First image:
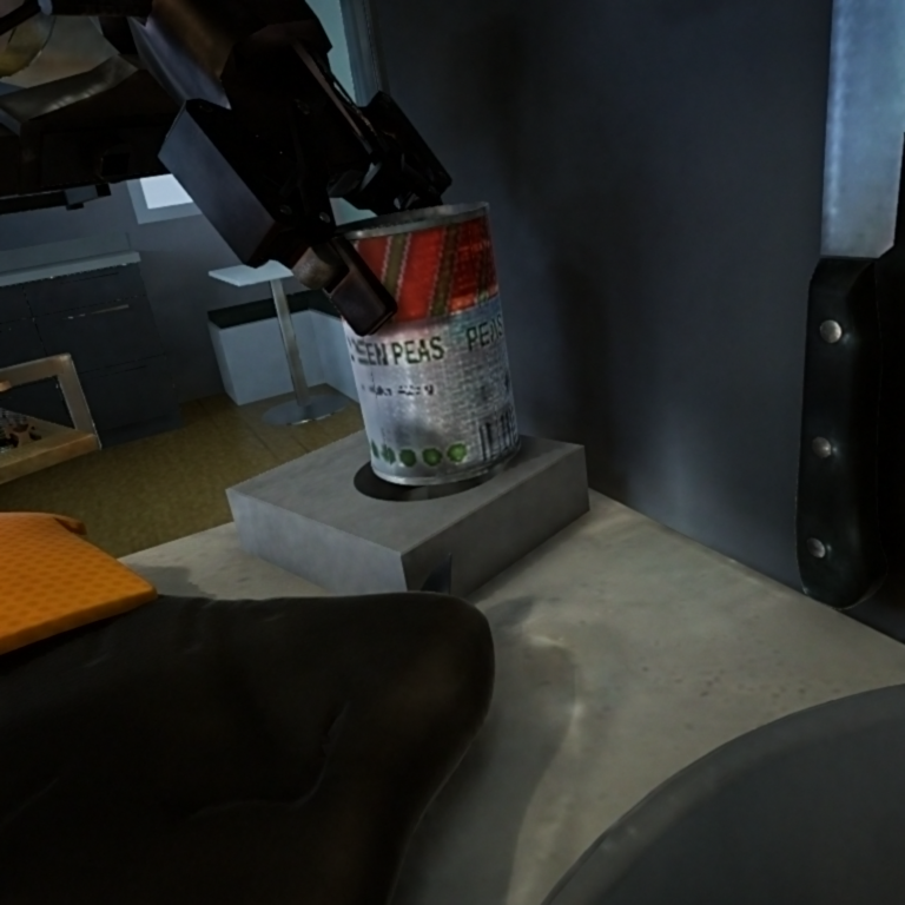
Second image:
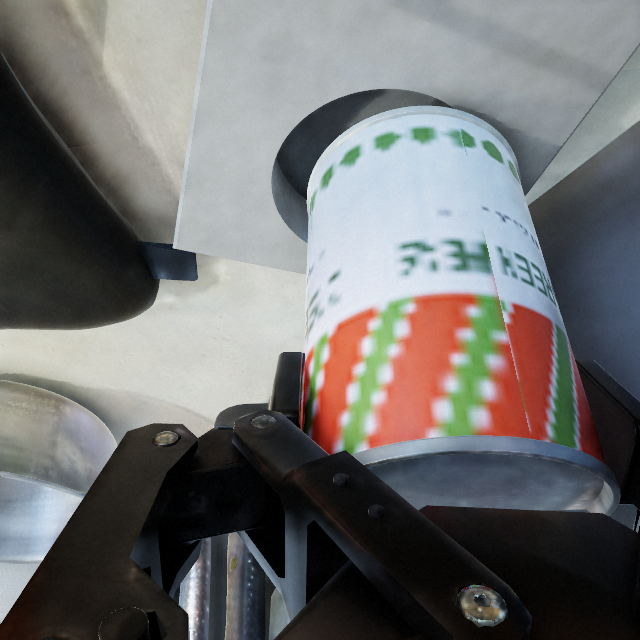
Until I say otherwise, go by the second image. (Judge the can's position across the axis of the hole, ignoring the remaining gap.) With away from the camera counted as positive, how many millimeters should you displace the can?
-5.4 mm
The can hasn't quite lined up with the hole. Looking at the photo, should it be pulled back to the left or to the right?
It should be pulled back to the left.
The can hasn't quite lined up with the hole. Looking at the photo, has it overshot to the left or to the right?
It has overshot to the right.
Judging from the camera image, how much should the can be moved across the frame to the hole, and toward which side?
11.2 mm toward the left
